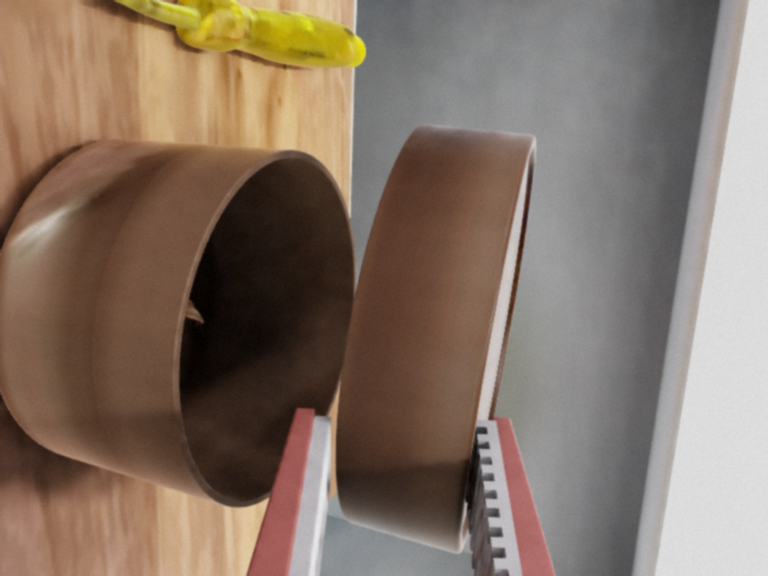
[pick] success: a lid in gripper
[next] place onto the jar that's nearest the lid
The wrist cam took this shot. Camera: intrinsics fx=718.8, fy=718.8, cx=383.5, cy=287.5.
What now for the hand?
Tilt the lid's rear end 8° nearer to the camera, pivoting on its leading end. Move the lid 6.5 mm toward the bottom of the picture and 7.4 mm further from the camera. Then push it straight on.
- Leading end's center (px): (398, 322)
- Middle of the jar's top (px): (285, 329)
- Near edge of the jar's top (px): (180, 314)
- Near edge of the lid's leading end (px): (351, 310)
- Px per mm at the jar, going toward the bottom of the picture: 3.6
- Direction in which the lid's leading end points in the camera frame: [-0.96, -0.17, 0.21]
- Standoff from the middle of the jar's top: 34.5 mm
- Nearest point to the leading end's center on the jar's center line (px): (403, 349)
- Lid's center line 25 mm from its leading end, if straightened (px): (497, 338)
